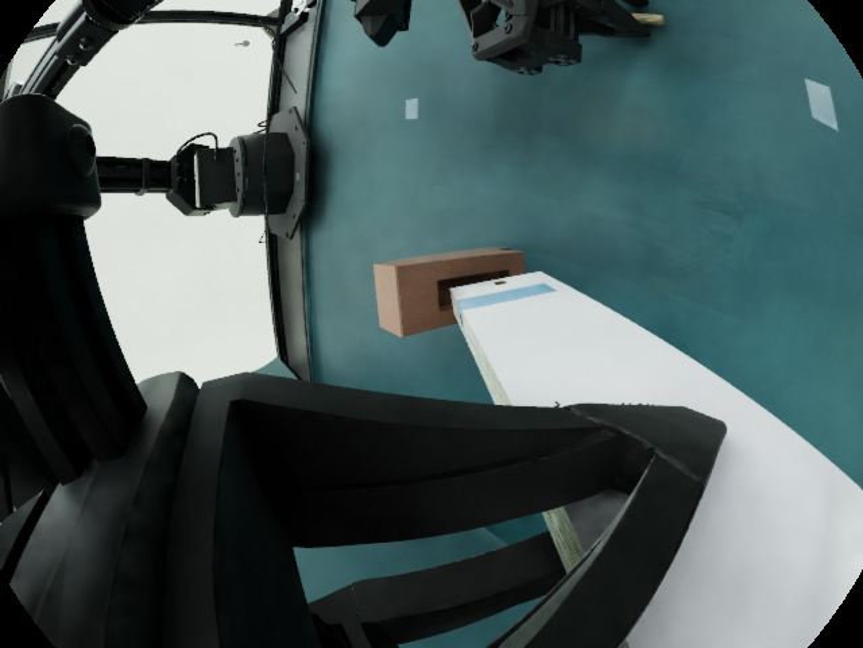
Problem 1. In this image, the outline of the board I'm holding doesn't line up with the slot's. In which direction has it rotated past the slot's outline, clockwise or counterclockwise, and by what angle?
Counterclockwise, 8°.

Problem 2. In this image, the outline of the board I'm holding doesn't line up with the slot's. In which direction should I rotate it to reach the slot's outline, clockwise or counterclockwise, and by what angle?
Clockwise, 8°.

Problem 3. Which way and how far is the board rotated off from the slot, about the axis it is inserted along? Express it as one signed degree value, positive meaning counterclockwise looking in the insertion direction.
+8°

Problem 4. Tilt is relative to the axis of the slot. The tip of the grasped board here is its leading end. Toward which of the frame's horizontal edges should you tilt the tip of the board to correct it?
Toward the bottom edge

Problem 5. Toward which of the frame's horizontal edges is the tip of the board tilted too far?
Toward the top edge

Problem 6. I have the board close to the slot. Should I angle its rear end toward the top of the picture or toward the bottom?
Top

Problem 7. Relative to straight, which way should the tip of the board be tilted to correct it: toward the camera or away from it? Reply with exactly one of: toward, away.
toward

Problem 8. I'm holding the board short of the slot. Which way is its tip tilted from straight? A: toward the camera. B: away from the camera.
B

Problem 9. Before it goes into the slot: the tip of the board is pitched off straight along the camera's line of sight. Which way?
Away from the lens
